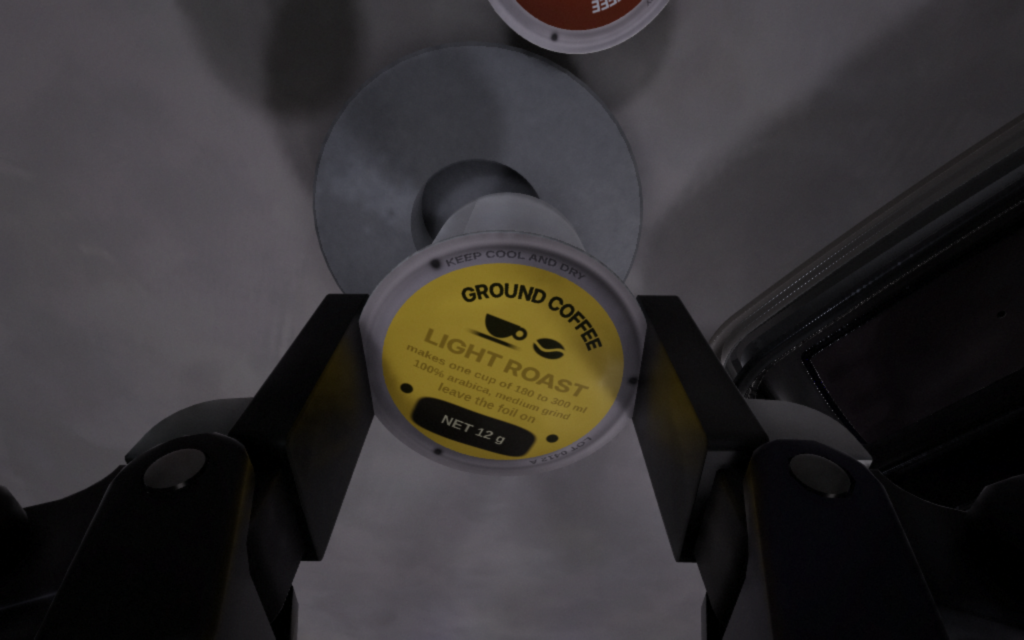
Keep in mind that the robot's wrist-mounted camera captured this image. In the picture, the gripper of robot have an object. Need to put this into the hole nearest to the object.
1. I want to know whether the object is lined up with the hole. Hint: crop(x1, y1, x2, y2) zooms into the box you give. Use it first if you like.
crop(350, 110, 690, 450)
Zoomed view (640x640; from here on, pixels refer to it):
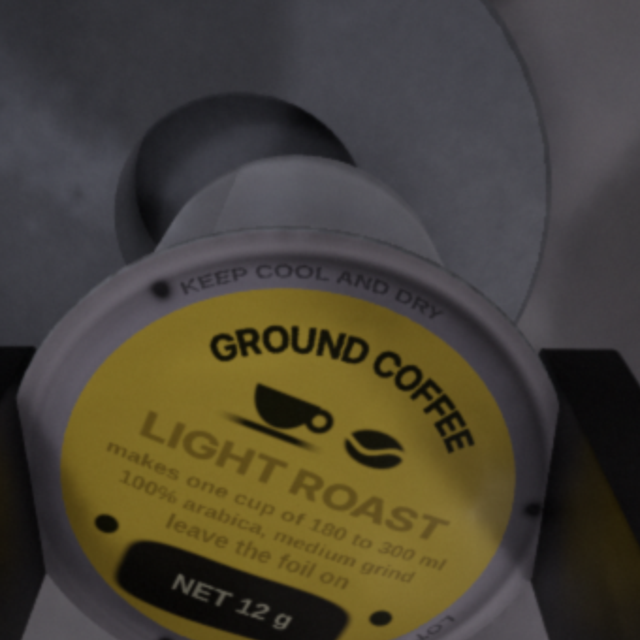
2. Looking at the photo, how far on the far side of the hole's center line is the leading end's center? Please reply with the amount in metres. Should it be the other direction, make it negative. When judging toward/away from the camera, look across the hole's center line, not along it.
-0.0012
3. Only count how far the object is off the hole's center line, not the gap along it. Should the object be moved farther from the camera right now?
Yes
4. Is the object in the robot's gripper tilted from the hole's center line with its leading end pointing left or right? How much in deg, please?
right, 1°
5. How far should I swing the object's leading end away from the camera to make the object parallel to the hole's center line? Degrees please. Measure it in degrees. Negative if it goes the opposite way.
3
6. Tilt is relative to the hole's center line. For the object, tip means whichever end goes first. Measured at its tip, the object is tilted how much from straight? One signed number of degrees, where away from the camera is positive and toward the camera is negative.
-3°
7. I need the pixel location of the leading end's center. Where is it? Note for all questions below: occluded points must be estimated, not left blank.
[297, 291]
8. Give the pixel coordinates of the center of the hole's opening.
[242, 224]
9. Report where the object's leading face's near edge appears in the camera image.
[314, 152]
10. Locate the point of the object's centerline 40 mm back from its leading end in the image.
[289, 465]
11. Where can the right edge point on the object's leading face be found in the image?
[436, 307]
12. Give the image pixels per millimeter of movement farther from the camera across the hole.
6.0
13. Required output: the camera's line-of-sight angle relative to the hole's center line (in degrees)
18°
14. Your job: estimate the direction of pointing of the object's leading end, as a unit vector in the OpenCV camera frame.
[0.01, -0.51, 0.86]
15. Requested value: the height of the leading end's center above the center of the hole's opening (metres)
0.0298 m
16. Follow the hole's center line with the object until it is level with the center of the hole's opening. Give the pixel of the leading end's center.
[298, 223]
